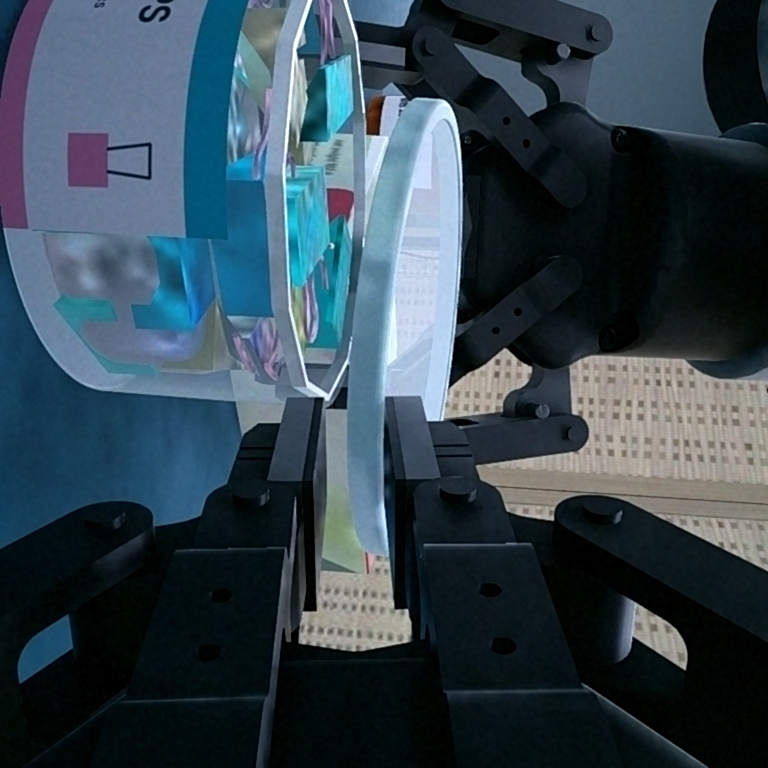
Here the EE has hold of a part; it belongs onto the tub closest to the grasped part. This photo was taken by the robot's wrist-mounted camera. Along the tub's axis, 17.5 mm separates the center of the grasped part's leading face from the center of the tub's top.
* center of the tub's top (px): [334, 197]
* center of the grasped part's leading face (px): [403, 330]
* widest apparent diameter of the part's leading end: 456 px
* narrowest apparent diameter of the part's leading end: 82 px
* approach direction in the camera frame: [-0.99, -0.05, 0.14]
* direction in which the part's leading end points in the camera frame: [-0.98, -0.11, 0.19]
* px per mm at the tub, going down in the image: 4.4
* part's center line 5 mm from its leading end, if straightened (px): [424, 331]
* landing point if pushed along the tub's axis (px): [329, 327]
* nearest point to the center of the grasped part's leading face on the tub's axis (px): [409, 199]
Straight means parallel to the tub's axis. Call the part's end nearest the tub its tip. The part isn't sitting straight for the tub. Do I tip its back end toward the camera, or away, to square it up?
Away
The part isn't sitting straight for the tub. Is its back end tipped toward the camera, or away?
Toward
